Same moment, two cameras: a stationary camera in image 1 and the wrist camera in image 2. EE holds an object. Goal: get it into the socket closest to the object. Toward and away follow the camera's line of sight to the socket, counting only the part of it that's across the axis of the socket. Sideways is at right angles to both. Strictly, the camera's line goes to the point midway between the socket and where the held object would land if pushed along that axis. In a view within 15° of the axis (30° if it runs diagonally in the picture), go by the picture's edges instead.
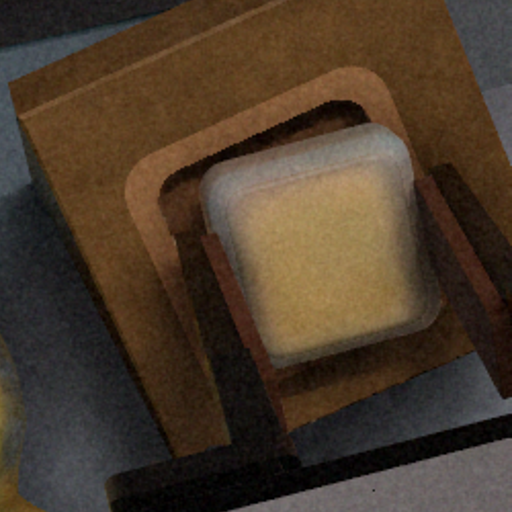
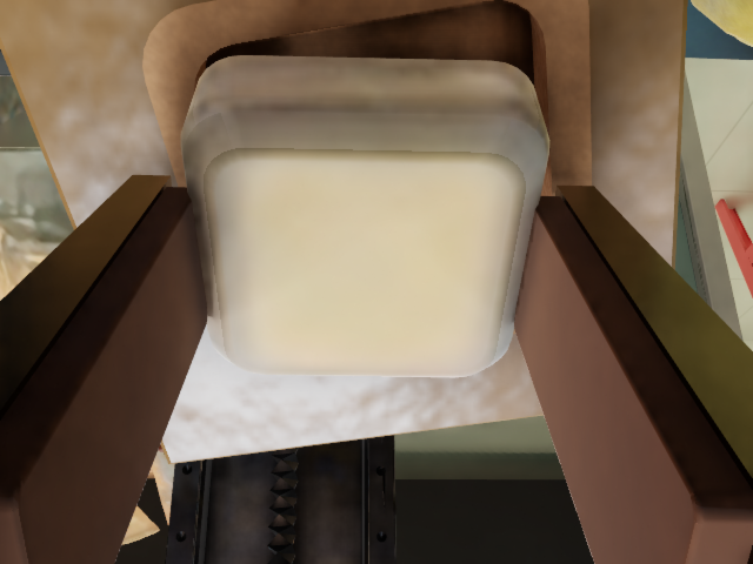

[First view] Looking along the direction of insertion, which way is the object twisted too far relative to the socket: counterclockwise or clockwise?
clockwise
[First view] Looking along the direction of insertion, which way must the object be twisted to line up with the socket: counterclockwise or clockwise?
counterclockwise
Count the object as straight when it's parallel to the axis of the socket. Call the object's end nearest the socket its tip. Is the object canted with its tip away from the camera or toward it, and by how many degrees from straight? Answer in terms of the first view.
Tip away from the camera, 8.5°
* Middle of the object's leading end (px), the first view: [314, 240]
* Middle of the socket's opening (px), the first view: [294, 233]
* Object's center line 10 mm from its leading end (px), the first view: [324, 252]
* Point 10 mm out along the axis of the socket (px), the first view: [305, 254]
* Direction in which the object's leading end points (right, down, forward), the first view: [-0.05, -0.21, 0.98]
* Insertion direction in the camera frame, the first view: [-0.08, -0.36, 0.93]
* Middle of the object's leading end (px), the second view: [363, 197]
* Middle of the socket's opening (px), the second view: [386, 187]
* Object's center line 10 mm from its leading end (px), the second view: [362, 256]
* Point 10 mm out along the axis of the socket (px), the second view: [389, 229]
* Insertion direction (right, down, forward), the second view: [-0.02, -0.54, 0.84]
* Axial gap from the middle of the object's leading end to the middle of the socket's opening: 3.8 mm
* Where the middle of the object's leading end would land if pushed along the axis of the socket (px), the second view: [363, 182]
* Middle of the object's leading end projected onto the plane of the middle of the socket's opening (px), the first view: [310, 232]
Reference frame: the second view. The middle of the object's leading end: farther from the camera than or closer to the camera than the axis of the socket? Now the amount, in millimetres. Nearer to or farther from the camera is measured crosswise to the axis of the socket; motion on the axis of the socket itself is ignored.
0.7 mm closer
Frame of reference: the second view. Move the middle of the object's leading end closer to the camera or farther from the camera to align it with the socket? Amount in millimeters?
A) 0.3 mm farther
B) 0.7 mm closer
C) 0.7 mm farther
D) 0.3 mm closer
C
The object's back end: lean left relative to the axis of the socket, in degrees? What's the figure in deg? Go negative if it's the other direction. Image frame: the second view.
+1.6
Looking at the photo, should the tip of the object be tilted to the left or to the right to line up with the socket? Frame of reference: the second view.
To the left.
